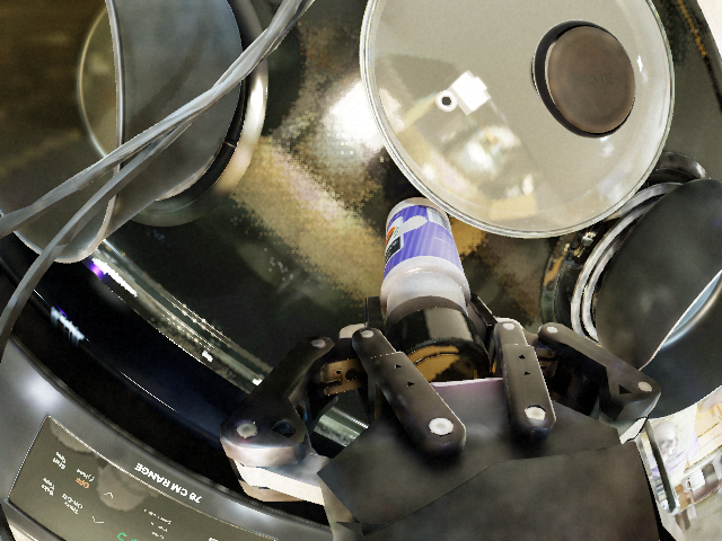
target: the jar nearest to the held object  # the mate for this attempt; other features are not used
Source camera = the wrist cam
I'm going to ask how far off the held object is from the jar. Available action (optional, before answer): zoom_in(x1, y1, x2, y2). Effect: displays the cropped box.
zoom_in(350, 260, 500, 410)
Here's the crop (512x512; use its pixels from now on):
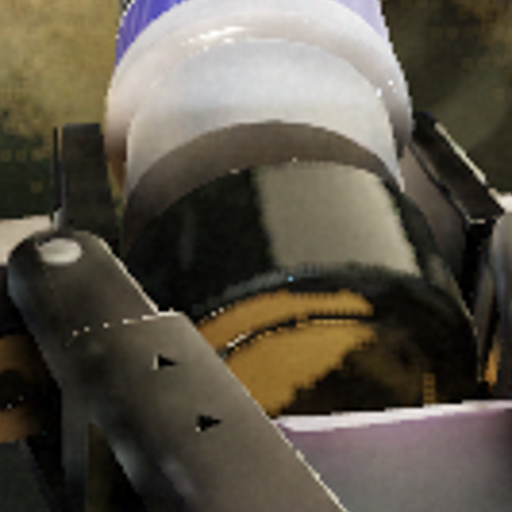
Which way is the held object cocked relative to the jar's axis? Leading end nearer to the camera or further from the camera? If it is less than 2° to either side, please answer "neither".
Further
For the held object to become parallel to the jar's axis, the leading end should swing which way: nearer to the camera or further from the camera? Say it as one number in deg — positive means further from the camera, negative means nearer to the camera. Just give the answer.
-5
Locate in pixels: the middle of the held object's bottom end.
(278, 296)
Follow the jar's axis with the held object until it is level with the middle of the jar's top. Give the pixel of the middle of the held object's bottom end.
(276, 268)
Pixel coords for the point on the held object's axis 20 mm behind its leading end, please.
(306, 407)
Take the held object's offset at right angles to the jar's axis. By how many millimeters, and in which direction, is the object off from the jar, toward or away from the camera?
6.4 mm away from the camera
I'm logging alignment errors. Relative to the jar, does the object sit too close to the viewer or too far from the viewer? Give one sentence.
It sits too far from the viewer.
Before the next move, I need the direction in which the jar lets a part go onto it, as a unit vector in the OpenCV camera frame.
[0.11, -0.56, 0.82]
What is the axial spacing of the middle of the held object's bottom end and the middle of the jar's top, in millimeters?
5.2 mm
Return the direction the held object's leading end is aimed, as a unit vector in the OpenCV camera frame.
[0.00, -0.47, 0.88]
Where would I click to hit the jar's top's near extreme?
(256, 121)
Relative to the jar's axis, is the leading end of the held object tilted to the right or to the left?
Left
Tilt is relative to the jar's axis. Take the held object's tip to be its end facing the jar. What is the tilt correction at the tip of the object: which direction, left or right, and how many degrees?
Right, 7°
